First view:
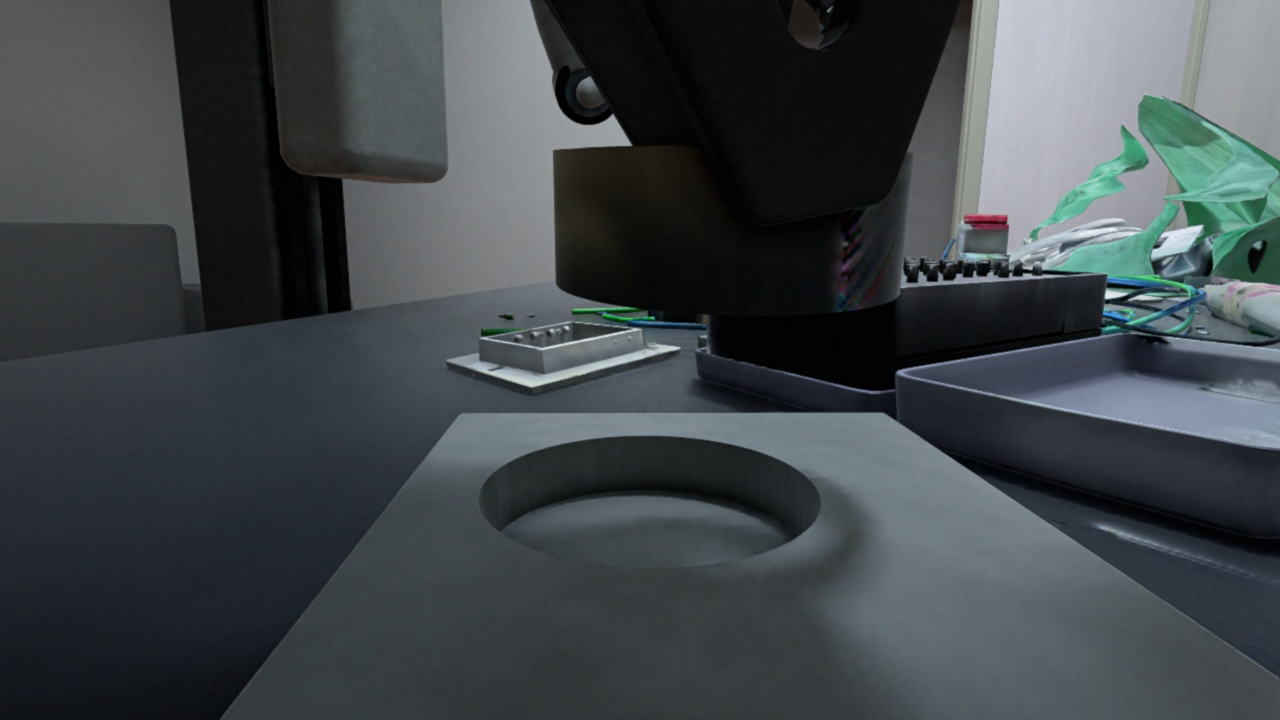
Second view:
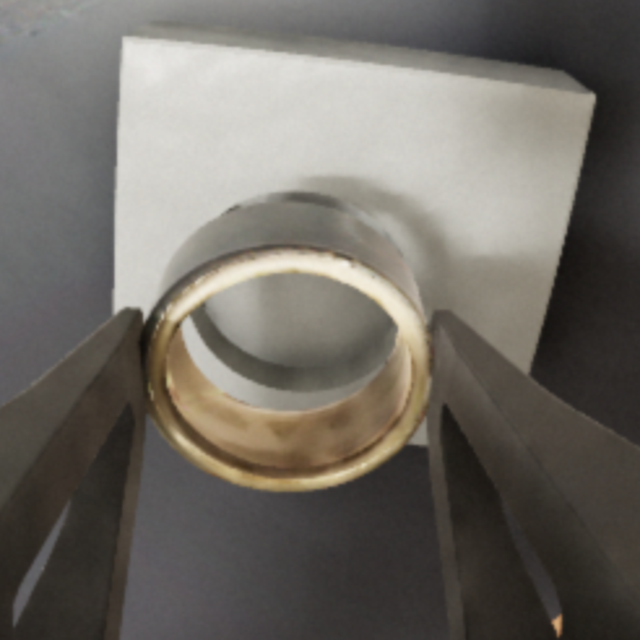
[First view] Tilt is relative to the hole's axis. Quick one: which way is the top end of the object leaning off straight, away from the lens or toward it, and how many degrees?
Toward the lens, 5°
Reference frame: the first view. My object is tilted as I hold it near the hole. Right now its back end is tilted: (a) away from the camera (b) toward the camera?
b
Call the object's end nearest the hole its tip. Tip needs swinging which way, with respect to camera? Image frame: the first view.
Toward the camera.
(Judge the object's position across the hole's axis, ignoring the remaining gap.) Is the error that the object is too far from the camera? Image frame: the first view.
Yes
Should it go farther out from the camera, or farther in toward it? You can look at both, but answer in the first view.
Farther in toward the camera, 2 mm.
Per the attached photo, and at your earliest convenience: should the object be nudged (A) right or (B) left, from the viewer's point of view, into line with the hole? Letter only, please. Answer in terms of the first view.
B
